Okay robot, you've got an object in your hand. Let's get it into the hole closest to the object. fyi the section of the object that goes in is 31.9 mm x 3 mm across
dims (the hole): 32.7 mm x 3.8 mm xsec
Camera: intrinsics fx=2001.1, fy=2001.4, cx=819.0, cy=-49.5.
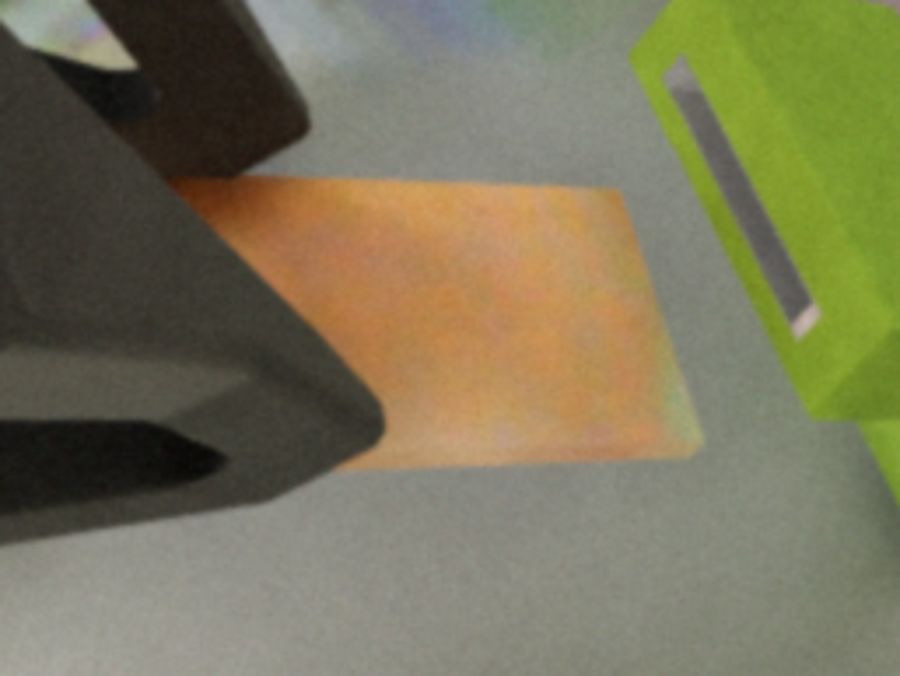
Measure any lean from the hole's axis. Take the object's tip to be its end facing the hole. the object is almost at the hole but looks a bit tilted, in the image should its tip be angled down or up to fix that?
its tip should be angled down.

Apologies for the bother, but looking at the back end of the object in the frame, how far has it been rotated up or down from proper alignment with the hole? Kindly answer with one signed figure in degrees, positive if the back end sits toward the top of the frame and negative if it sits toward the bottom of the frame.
-2°

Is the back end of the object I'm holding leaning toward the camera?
No.

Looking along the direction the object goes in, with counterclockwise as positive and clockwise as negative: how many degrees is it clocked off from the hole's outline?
-3°

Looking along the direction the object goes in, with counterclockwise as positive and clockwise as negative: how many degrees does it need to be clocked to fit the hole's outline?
3°

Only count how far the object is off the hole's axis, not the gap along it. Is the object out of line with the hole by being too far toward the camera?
No

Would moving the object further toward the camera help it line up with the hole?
Yes

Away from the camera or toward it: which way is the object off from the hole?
away

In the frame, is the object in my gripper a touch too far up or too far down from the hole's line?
down
